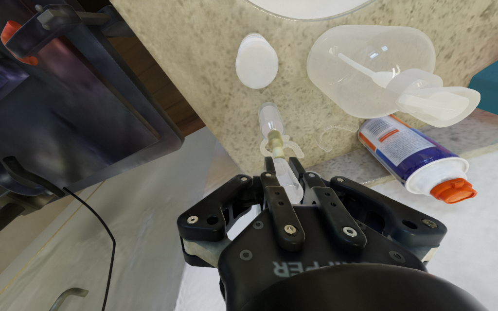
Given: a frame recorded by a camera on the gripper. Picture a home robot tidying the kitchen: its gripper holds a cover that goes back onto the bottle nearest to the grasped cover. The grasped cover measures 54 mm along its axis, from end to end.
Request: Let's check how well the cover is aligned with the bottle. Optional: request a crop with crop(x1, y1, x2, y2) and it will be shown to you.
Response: crop(220, 110, 320, 210)
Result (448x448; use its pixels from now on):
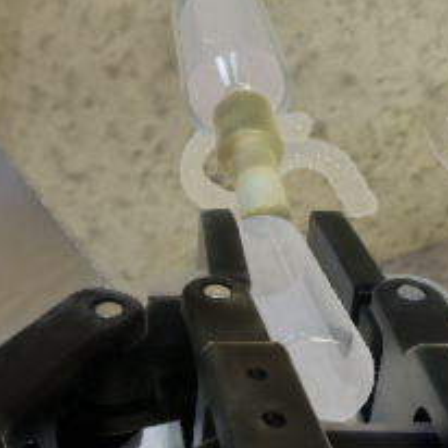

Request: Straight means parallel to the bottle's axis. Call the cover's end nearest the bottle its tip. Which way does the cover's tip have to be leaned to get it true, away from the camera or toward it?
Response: Toward

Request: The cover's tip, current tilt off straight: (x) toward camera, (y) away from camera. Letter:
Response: y

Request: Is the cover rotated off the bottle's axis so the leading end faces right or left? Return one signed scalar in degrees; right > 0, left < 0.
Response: -5

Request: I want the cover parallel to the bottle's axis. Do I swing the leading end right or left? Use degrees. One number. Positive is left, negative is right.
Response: -5

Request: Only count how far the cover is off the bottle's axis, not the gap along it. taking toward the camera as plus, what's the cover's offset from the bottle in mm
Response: -2.1 mm

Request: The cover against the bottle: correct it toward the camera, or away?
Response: toward the camera
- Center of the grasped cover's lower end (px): (261, 257)
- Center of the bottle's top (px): (266, 222)
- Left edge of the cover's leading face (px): (217, 267)
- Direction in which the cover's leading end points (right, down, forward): [0.00, -0.31, 0.95]
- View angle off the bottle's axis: 41°
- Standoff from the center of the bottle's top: 0.0093 m
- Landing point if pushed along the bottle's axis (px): (256, 231)
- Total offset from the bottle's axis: 0.0036 m
